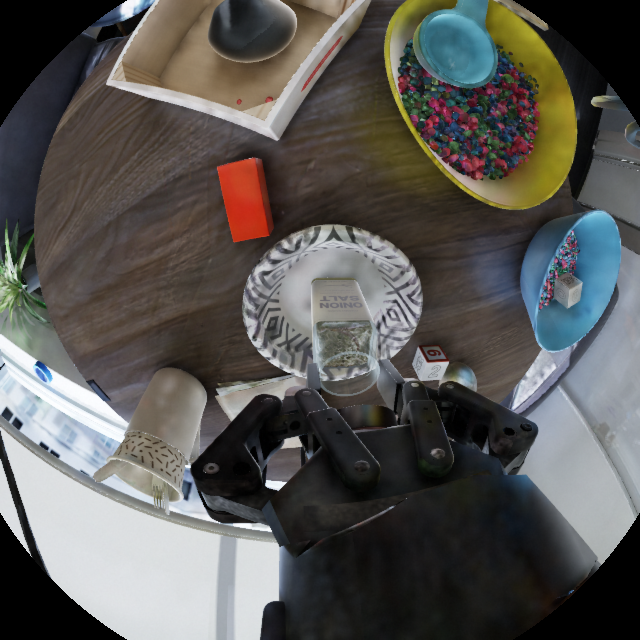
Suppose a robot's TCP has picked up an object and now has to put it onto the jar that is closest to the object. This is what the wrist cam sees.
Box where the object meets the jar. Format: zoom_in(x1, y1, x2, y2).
zoom_in(240, 270, 420, 450)
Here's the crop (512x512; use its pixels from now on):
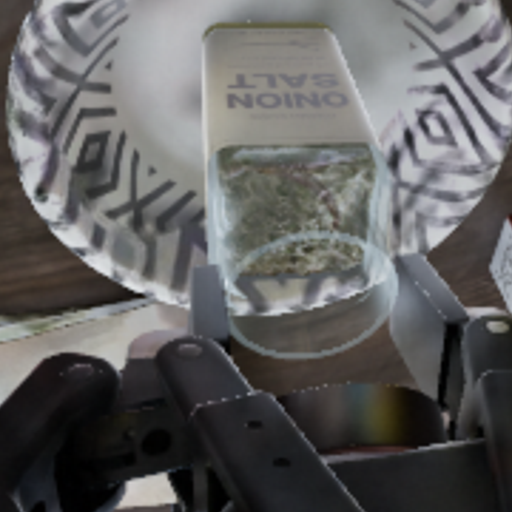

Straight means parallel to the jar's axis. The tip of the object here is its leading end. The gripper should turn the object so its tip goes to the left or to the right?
So the tip goes to the left.

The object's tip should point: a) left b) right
a

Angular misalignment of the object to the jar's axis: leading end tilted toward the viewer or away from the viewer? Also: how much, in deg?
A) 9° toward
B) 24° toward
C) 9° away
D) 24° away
A

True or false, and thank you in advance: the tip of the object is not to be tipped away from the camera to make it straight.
False

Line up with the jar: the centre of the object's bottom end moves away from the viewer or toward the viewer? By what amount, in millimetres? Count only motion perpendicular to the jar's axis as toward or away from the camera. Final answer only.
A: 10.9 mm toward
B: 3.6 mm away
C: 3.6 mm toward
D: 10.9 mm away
A

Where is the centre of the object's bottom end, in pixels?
(332, 435)

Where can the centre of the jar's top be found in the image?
(309, 300)

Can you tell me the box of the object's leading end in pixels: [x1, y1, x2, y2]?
[220, 382, 442, 476]

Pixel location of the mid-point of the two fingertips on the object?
(304, 296)

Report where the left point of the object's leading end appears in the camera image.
(222, 449)

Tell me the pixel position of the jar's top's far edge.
(320, 357)

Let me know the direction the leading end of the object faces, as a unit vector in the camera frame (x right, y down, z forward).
[-0.04, -0.67, 0.74]

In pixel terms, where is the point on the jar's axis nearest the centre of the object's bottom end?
(329, 404)

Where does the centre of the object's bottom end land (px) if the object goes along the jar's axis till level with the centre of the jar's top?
(314, 334)
